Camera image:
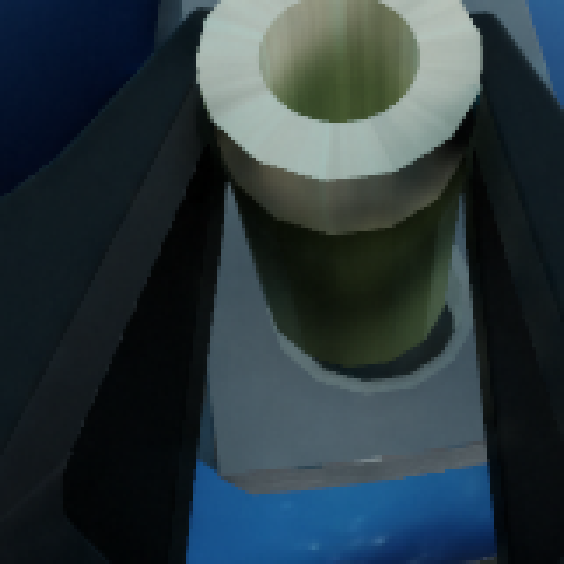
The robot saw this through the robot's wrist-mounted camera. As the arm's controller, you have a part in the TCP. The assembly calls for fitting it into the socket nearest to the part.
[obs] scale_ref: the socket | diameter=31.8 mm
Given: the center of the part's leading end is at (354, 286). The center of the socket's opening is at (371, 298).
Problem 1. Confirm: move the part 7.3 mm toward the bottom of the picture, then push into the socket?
Not yet. That move goes the wrong way. Tilt the part's rear end 4° toward the bottom of the picture, pivoting on its leading end. Shift the part 7.3 mm toward the top of the picture. Then guide it straight in.
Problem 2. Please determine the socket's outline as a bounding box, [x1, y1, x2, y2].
[280, 220, 461, 380]
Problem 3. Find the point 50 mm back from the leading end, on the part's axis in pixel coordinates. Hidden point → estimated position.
(342, 126)
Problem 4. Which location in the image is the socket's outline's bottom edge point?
(370, 381)
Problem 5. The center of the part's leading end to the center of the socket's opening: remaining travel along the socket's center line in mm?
Can't tell exactly from this far: roughly 19 to 38 mm. A closer look would settle it.
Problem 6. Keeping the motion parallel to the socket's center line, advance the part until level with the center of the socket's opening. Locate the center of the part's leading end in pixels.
(361, 336)
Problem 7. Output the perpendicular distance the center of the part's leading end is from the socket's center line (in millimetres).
7.5 mm
